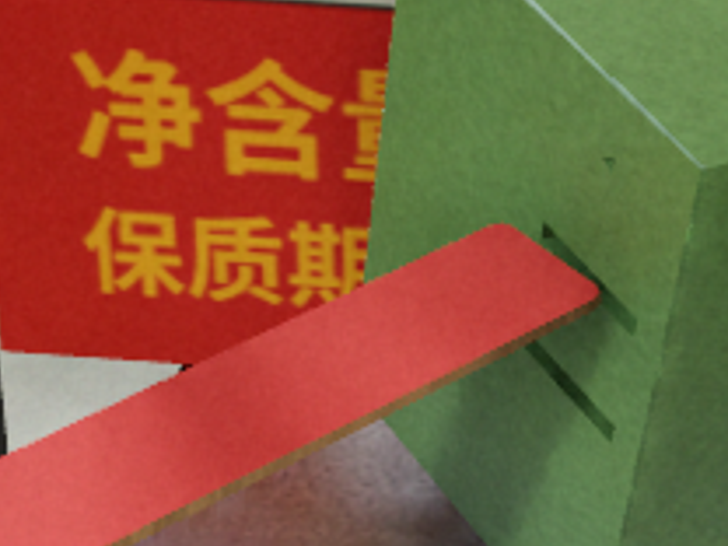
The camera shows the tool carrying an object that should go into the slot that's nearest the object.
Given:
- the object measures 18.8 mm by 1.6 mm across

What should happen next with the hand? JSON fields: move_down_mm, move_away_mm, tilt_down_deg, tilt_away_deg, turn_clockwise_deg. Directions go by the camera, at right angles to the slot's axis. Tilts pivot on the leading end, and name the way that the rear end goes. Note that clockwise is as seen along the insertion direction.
{"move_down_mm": 3.0, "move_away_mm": 0.4, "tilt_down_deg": -10, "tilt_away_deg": 0, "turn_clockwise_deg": 6}
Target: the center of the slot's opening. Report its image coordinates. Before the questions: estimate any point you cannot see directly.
(588, 278)
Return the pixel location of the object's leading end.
(553, 261)
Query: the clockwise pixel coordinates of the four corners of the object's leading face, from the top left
(503, 219), (605, 291), (605, 303), (503, 231)
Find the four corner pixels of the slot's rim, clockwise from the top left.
(543, 221), (637, 319), (633, 337), (540, 239)
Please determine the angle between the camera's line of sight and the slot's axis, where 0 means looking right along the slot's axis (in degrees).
59
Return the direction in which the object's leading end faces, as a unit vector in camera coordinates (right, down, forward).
[0.76, -0.44, 0.48]
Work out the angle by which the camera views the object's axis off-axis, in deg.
60
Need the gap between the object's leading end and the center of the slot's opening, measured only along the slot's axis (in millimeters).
4.1
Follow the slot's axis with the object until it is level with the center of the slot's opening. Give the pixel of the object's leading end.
(582, 253)
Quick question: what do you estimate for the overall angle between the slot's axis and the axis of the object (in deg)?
10
